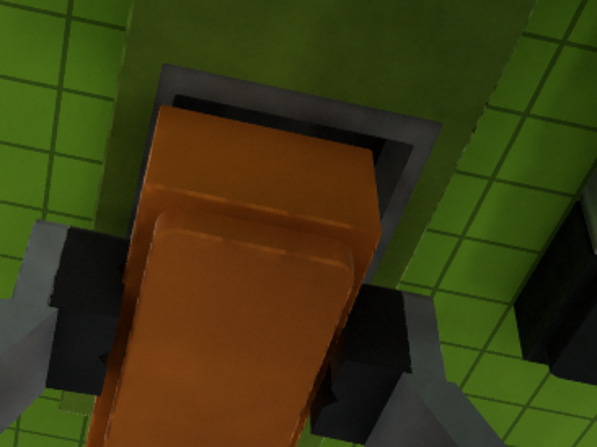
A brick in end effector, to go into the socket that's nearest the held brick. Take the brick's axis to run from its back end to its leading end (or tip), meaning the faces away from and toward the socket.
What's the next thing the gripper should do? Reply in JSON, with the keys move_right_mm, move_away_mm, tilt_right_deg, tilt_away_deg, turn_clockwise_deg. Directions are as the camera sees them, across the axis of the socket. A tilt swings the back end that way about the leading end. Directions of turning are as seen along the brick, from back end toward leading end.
{"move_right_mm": 3.8, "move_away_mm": 2.3, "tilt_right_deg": -1, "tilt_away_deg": 6, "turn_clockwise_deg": 0}
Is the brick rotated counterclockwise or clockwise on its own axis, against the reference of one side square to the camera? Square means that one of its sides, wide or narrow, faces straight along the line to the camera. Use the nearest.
Clockwise
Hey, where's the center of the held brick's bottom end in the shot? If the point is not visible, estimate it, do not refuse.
[220, 284]
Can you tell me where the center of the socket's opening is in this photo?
[245, 270]
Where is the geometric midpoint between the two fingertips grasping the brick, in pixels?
[226, 278]
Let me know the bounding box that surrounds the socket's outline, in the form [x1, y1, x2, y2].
[112, 93, 414, 405]
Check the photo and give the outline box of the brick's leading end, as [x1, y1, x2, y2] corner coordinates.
[95, 103, 373, 428]
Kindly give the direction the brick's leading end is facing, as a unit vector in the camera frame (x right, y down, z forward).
[0.06, -0.54, 0.84]
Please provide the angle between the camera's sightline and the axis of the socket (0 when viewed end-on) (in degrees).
48°
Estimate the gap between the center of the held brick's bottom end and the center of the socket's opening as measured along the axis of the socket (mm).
5.6 mm
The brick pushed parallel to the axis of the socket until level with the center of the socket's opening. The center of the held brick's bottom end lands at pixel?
[223, 258]
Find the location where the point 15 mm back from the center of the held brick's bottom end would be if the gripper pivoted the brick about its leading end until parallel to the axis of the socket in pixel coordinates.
[212, 360]
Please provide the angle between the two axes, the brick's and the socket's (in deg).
6°
